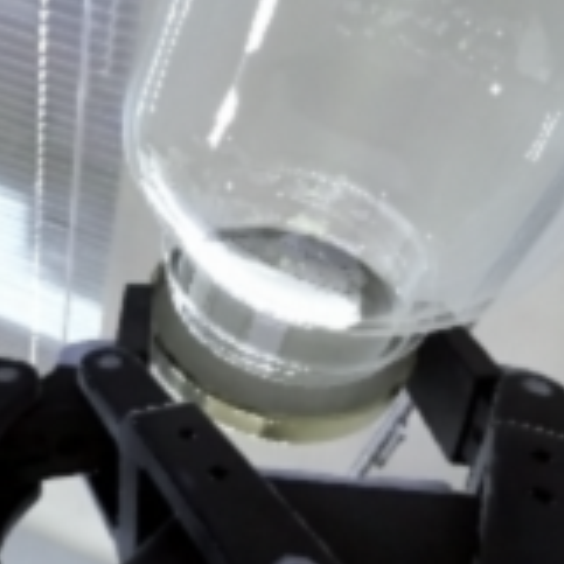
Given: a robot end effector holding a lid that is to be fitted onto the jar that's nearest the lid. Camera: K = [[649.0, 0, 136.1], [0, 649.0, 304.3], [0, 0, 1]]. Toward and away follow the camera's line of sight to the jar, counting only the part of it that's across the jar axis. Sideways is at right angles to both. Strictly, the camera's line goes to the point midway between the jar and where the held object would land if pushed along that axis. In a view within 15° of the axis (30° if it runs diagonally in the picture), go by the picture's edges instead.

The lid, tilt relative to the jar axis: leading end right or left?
left
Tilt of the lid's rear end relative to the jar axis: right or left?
right
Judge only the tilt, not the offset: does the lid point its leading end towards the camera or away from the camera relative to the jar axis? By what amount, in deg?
0°
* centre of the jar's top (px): (284,290)
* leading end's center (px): (280,308)
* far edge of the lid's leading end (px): (311,233)
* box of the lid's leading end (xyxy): [146, 224, 418, 420]
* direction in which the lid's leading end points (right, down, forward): [0.07, -0.70, -0.71]
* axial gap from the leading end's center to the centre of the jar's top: 0.6 cm
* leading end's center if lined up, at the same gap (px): (277,307)
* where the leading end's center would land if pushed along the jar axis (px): (287,291)
